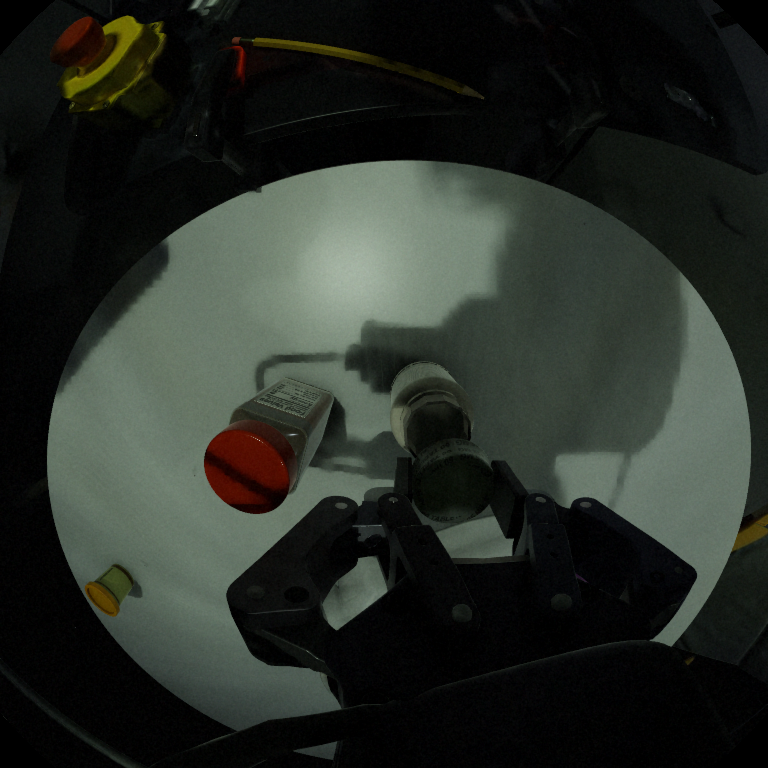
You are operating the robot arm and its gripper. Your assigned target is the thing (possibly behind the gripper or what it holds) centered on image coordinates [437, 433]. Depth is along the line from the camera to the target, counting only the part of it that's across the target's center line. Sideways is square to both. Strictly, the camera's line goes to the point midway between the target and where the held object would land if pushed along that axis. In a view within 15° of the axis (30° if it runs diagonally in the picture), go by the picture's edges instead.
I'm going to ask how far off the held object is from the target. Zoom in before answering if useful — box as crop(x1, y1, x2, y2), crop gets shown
crop(350, 360, 590, 600)
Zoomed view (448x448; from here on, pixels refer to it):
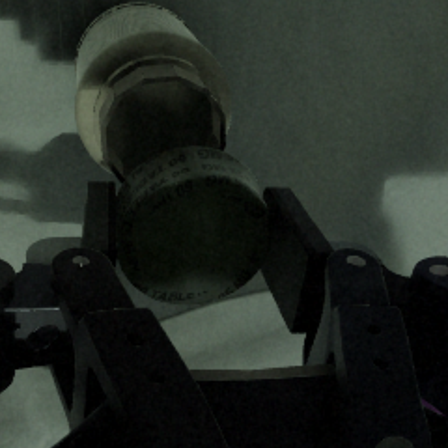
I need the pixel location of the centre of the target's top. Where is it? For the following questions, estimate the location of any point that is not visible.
[164, 137]
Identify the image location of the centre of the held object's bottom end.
[188, 213]
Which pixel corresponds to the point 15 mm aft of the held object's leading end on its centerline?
[196, 246]
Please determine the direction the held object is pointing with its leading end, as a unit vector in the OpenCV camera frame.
[0.04, -0.30, 0.95]
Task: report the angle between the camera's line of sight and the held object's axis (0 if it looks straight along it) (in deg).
33°
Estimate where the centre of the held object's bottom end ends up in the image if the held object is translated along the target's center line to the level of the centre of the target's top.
[184, 201]
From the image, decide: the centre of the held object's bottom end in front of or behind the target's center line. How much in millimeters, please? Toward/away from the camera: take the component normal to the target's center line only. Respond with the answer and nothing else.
behind, 19.7 mm
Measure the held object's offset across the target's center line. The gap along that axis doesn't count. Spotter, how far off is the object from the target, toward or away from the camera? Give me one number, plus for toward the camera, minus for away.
-19.7 mm
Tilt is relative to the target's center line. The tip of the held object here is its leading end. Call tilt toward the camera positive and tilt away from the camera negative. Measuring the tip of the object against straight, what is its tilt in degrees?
+4°
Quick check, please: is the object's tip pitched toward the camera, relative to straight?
Yes
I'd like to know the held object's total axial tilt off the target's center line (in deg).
5°
